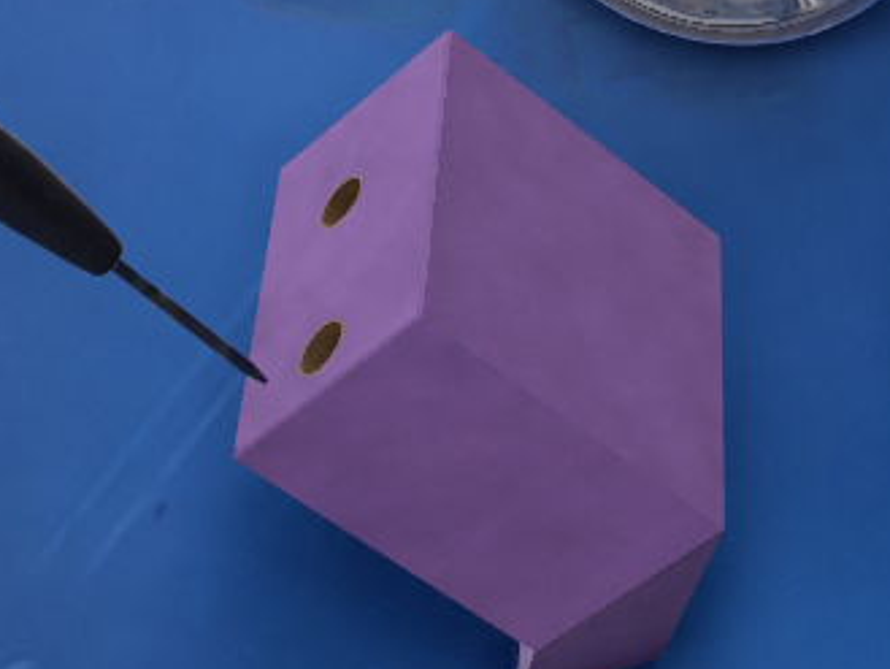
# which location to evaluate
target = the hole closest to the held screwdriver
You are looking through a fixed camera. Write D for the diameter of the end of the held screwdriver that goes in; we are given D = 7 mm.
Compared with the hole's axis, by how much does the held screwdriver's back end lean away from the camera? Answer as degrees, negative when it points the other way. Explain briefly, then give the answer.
If it were straight, the held screwdriver would be seen about 67° from end-on
It's seen about 69° from end-on
Its back end leans 69 - 67 = 2° farther from the camera, so its leading end points closer to the camera
So: 2
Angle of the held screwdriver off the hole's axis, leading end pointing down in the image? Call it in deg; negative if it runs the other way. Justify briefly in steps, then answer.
Leading end at [266, 382]
30 mm back along its center line: [79, 237]
If it were straight, that would be at [71, 253]
The difference has a component of 17.6 px up in the image
At about 8.49 px/mm, that's 17.6 / 8.49 = 2.1 mm
Its back end leans asin(2.1 / 30) = 4° that way, so its leading end points down in the image
So: 4
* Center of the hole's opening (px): [321, 347]
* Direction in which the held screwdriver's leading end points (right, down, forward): [0.69, 0.59, 0.42]
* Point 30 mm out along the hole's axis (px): [129, 218]
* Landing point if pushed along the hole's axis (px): [290, 398]
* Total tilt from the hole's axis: 5°
